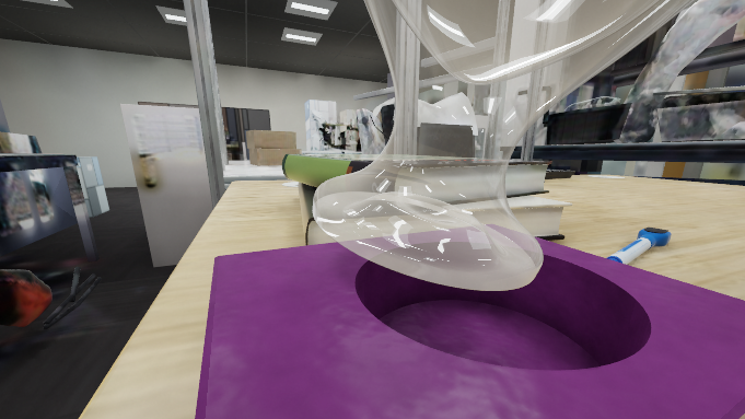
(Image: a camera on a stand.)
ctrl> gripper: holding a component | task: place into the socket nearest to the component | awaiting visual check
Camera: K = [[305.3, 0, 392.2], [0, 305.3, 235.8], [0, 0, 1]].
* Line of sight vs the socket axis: 67°
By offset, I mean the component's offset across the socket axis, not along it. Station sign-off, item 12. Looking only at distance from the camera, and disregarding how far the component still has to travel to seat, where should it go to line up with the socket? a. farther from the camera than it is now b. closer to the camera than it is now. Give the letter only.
b
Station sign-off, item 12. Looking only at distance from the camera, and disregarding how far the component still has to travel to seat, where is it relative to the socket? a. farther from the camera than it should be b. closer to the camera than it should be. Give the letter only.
a
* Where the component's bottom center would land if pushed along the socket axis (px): (422, 260)
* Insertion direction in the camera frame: [-0.03, 0.96, 0.28]
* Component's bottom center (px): (423, 229)
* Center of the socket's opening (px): (485, 279)
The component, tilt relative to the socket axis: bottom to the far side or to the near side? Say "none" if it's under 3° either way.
none
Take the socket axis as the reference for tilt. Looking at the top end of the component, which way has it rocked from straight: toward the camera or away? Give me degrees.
Toward the camera, 2°
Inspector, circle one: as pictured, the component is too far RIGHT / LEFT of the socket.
Left
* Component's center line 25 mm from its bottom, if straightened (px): (429, 127)
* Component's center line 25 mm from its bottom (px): (454, 131)
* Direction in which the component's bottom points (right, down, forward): [-0.25, 0.90, 0.35]
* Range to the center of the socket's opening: 7.5 cm
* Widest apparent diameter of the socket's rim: 300 px
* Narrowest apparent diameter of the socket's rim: 119 px
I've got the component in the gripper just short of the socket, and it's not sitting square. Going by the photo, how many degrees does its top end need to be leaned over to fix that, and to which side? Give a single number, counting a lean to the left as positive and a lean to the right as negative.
14°
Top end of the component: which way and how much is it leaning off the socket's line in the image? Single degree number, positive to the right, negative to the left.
14°
